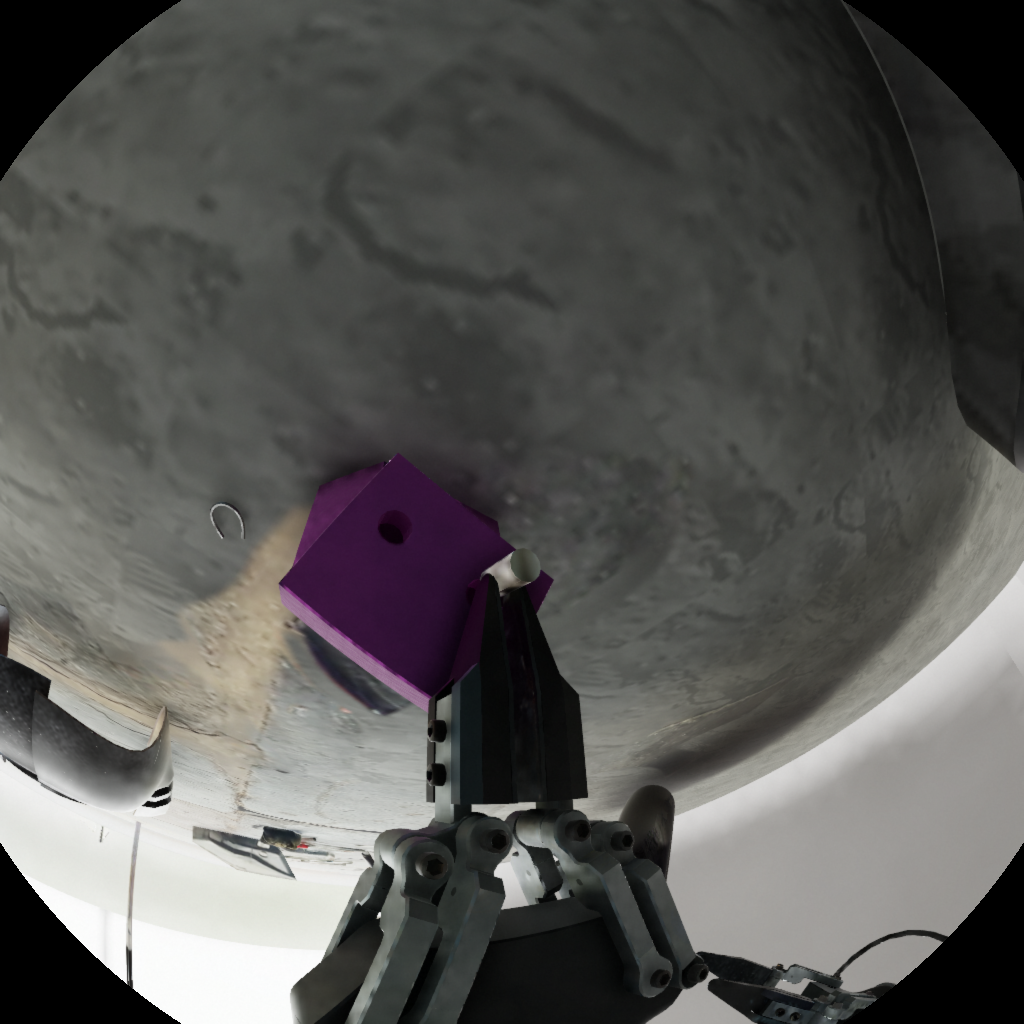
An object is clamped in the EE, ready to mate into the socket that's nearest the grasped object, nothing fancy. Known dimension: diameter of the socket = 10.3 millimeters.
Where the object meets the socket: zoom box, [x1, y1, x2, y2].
[450, 530, 560, 640]
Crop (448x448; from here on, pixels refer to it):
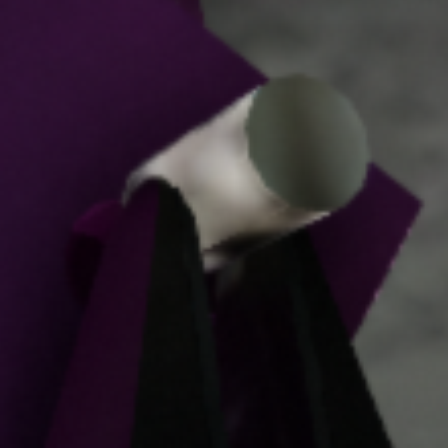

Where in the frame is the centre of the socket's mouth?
(130, 266)

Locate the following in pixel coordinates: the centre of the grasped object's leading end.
(179, 215)

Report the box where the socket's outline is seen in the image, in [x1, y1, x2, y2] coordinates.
[64, 198, 194, 335]

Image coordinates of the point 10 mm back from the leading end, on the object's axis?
(248, 176)

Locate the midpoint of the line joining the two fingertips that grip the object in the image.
(203, 186)

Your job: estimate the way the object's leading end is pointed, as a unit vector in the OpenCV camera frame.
[-0.49, 0.39, 0.78]

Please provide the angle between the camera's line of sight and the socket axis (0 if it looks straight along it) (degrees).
27.6°

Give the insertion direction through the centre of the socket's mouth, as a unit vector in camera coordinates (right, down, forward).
[-0.47, 0.38, 0.80]

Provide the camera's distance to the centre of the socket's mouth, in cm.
12.3 cm

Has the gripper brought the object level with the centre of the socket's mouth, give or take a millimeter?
no

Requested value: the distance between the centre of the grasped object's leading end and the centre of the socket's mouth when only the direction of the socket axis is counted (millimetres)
4.2 mm

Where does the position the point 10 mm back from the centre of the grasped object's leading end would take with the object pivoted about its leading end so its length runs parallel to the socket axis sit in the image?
(246, 179)

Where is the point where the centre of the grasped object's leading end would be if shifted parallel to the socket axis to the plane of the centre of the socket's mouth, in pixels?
(154, 229)

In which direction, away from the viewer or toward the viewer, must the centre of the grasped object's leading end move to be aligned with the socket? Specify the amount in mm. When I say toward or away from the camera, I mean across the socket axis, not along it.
toward, 3.2 mm

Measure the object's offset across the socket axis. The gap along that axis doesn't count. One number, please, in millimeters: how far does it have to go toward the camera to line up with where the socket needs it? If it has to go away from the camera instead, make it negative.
+3.2 mm

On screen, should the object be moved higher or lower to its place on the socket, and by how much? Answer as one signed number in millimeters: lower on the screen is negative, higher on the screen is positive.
-1.6 mm

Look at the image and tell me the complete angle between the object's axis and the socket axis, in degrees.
1.4°
